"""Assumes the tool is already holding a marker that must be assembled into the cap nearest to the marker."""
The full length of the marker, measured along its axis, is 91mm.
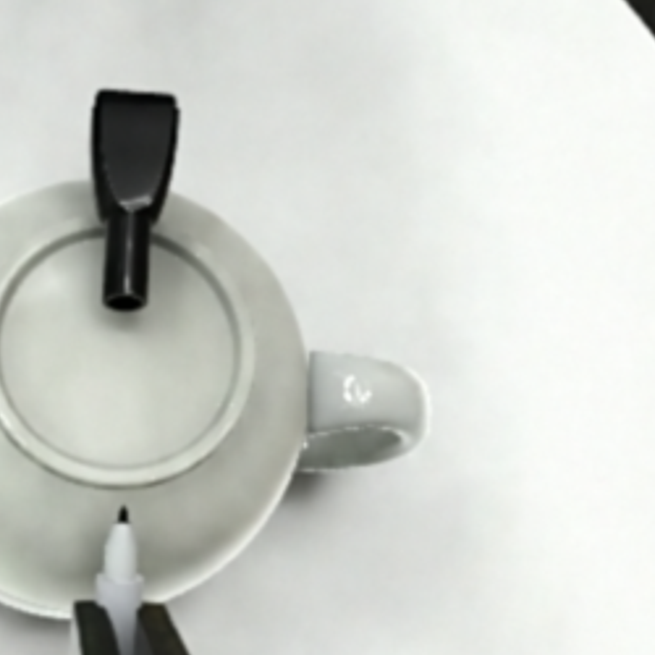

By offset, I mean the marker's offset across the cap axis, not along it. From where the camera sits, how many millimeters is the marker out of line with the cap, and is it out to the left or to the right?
2.0 mm, to the right
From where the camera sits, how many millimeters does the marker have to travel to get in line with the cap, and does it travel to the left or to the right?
2.0 mm, to the left
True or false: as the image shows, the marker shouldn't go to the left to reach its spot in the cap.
False
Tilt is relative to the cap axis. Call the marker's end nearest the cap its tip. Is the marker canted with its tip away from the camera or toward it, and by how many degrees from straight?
Tip toward the camera, 18.9°
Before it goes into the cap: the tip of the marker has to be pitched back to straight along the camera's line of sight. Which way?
Away from the lens
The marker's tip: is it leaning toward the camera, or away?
toward
